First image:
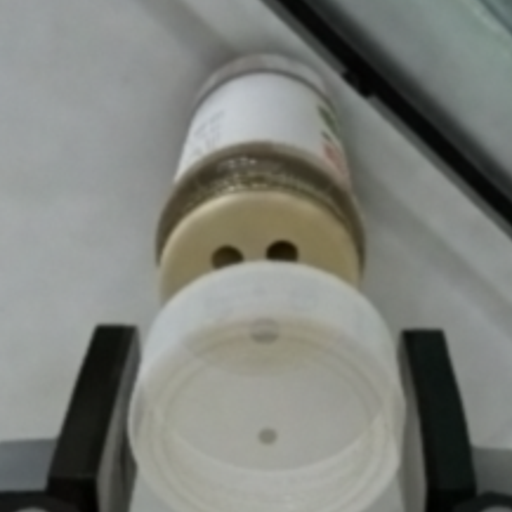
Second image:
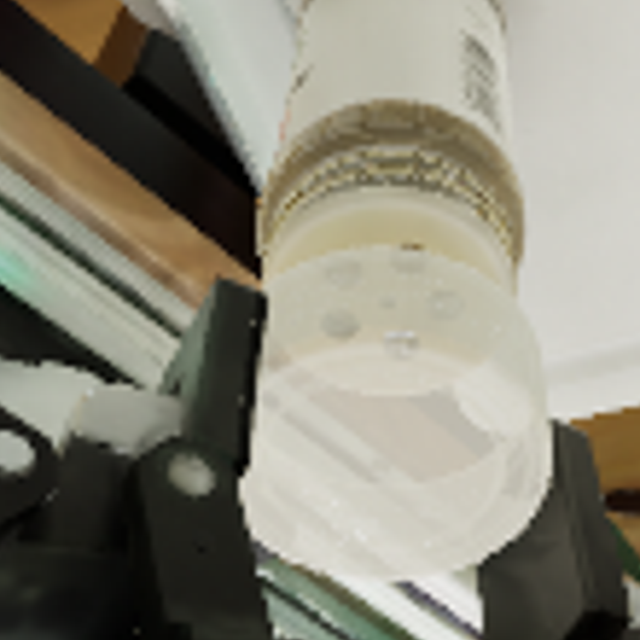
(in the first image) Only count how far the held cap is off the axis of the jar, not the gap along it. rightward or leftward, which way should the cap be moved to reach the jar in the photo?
leftward
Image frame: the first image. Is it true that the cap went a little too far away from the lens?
Yes
